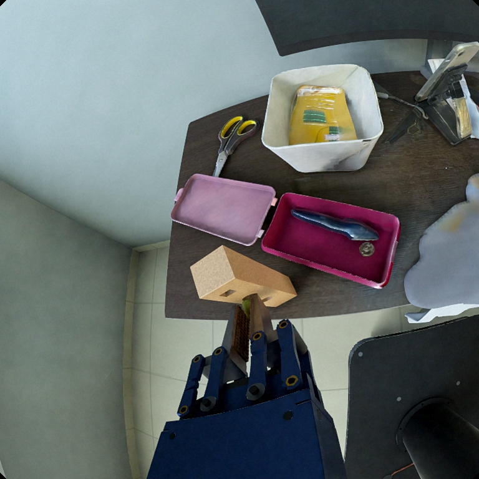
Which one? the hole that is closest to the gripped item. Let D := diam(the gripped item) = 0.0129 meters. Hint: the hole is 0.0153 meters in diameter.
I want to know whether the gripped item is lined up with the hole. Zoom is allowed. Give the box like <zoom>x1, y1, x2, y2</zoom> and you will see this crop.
<zoom>190, 240, 290, 340</zoom>
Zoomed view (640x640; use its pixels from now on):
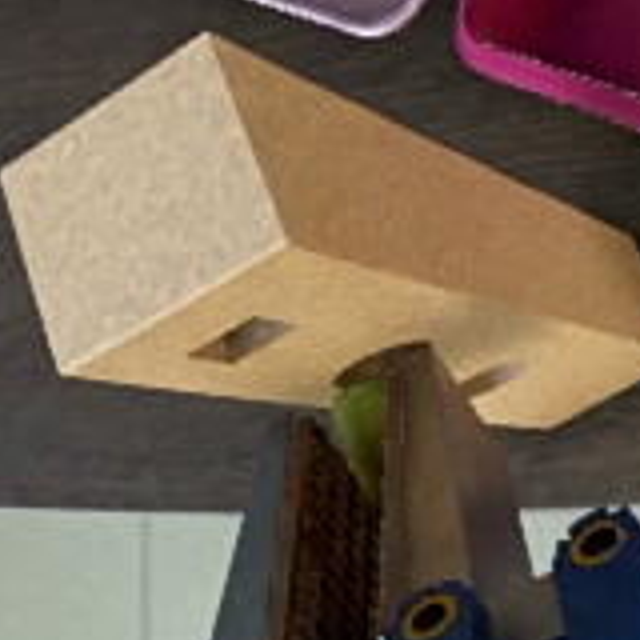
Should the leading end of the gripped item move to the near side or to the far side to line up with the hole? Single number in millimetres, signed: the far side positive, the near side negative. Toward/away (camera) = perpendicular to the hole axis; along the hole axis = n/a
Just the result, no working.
-4.0
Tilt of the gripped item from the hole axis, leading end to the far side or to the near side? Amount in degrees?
0°
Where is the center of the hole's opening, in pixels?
[383, 365]
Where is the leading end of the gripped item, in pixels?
[370, 388]
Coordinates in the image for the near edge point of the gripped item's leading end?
[365, 377]
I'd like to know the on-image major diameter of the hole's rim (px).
109
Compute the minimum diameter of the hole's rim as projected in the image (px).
29
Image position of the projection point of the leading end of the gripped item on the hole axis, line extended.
[386, 373]
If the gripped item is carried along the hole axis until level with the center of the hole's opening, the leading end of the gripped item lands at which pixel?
[367, 379]
